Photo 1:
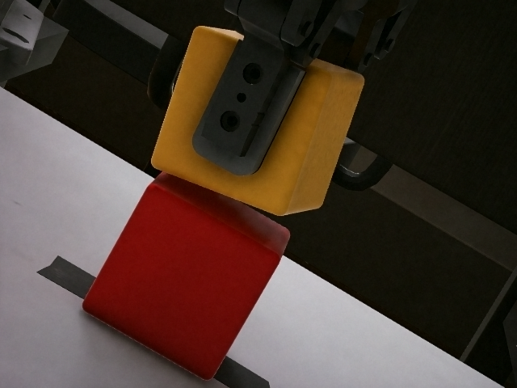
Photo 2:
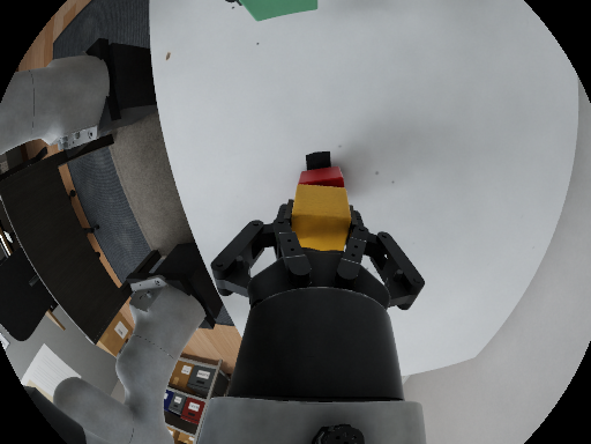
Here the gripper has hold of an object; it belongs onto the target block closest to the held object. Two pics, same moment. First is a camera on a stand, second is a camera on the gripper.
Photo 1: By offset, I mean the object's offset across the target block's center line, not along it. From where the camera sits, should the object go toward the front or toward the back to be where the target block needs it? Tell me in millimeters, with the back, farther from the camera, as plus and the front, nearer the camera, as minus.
-4 mm
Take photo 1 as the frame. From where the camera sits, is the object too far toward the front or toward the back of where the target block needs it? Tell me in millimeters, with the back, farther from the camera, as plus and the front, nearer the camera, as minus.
+4 mm
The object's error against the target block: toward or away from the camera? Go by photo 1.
Away
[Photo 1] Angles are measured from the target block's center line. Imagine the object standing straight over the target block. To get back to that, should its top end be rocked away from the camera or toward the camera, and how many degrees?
Toward the camera, 2.4 degrees.
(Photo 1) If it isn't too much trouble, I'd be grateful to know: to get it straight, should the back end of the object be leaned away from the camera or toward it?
Toward
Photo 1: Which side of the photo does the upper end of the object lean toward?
The left.
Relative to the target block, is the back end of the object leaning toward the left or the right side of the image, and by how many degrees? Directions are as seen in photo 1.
Toward the left side, 10.9 degrees
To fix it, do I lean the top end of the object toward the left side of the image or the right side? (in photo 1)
Right side
